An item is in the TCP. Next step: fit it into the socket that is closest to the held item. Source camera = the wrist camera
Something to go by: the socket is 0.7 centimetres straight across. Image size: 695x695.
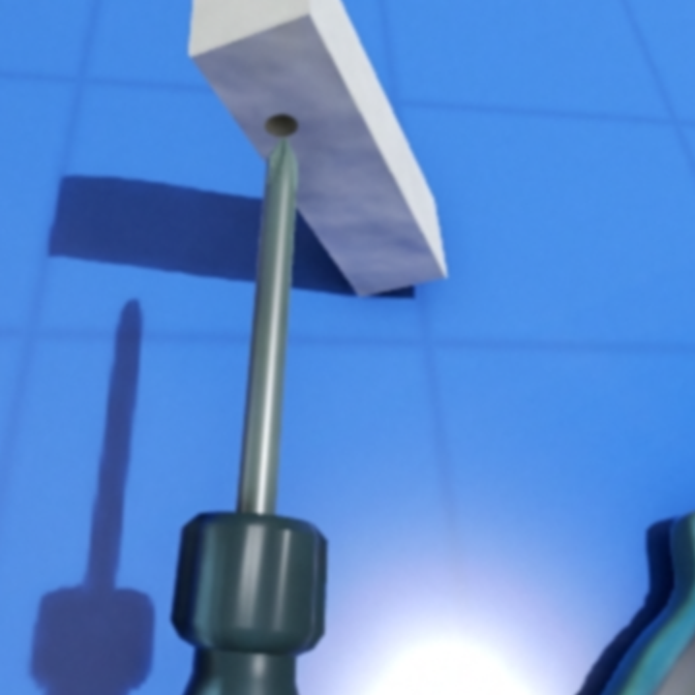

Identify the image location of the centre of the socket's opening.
(281, 125)

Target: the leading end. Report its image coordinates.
(283, 140)

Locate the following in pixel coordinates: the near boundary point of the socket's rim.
(281, 114)

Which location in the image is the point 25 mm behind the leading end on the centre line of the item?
(275, 257)

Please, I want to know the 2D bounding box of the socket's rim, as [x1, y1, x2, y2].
[264, 114, 298, 137]

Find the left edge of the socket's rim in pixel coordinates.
(264, 126)

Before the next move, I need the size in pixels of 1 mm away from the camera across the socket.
3.3

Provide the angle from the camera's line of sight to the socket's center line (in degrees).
47

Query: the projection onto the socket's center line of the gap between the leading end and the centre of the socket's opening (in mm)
10

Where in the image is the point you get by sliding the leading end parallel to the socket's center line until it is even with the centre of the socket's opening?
(283, 104)

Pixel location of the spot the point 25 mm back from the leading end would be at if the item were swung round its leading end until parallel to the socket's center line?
(286, 246)

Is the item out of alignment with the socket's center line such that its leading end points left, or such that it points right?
Right

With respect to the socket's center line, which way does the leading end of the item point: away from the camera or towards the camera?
Towards

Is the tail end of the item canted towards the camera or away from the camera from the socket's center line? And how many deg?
9° away

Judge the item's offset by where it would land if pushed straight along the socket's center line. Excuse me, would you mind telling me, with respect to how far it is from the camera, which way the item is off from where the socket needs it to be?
Too near the camera

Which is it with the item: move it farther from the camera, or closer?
Move it farther from the camera, 6 mm.
